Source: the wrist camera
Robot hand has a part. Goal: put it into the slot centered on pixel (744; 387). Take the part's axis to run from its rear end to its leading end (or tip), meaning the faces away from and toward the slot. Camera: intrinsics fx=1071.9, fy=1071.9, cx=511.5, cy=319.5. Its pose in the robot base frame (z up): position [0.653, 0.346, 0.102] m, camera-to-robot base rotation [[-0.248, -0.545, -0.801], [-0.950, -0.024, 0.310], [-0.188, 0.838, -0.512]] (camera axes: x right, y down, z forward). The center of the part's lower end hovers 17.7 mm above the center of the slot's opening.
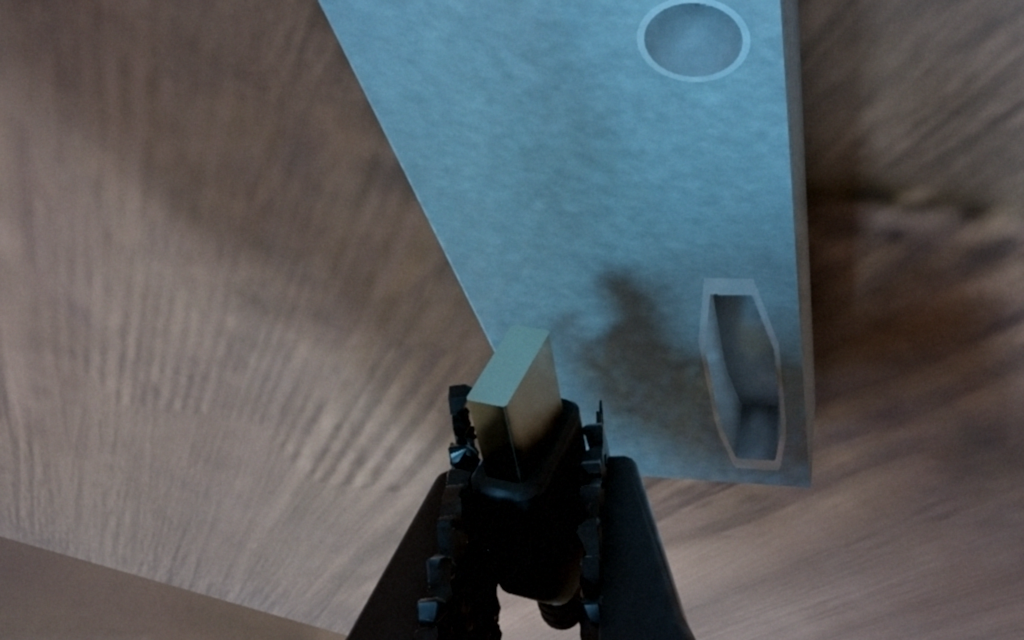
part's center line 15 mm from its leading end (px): (514, 550)
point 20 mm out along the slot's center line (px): (732, 527)
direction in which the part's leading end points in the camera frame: [0.39, -0.63, 0.67]
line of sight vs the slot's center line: 61°
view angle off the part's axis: 53°
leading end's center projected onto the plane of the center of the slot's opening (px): (585, 331)

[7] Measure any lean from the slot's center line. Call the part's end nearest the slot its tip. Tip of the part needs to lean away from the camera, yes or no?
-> No

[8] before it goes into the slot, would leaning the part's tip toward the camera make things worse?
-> no

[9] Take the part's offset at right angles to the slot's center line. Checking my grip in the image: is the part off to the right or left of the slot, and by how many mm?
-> Left, 21.5 mm

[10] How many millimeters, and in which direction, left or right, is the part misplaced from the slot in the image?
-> 21.5 mm, left

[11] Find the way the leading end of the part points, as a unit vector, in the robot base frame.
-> [-0.30, -0.15, -0.94]

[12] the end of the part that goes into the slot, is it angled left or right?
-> right

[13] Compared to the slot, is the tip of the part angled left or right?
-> Right.

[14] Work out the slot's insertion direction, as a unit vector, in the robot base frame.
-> [0.00, 0.00, -1.00]

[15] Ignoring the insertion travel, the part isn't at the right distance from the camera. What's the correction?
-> Move it farther from the camera.

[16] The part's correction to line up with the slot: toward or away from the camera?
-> Away

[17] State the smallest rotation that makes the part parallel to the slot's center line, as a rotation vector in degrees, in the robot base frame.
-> [9, -17, 0]

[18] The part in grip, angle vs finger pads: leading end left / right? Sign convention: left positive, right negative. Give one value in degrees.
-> -22

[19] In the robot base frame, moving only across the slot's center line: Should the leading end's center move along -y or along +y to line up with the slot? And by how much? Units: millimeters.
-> -y, 19.4 mm
